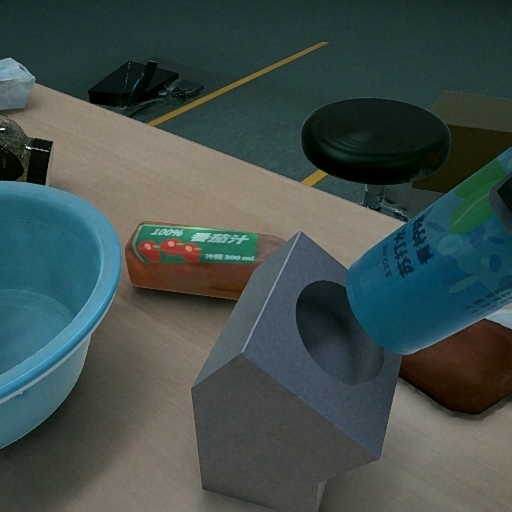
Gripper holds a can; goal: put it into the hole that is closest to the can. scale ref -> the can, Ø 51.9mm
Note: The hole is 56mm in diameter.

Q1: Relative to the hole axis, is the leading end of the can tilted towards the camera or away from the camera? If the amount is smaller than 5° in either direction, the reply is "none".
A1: none

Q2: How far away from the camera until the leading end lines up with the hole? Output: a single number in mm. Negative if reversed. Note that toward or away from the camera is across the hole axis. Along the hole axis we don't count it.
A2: -8.9
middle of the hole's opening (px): [341, 330]
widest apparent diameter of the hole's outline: 116 px
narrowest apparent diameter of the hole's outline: 74 px
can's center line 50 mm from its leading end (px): [470, 253]
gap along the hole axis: 25.0 mm
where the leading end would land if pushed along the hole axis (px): [352, 326]
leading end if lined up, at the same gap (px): [376, 308]
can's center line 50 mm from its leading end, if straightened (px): [469, 252]
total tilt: 1°
